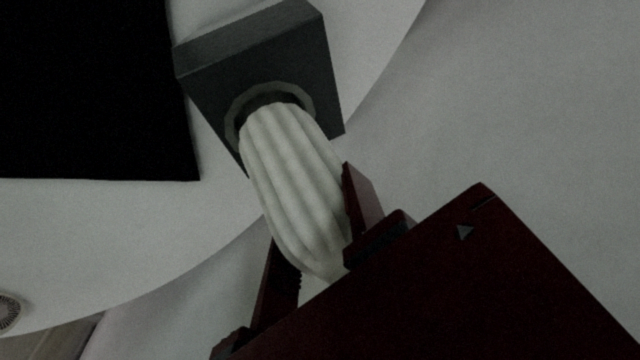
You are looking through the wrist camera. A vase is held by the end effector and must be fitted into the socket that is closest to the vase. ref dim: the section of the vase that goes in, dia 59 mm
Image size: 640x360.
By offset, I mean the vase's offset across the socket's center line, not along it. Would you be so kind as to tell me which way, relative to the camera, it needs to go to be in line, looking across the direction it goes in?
Away from the camera
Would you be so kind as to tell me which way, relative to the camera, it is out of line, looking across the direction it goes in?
Toward the camera
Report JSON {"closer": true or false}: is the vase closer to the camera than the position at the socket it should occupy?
{"closer": true}
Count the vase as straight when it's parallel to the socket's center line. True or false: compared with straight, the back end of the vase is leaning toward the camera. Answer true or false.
false
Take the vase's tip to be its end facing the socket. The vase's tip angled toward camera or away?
toward
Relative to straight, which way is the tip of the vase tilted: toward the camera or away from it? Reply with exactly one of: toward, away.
toward
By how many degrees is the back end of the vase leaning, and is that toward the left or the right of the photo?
2.0°, toward the right.
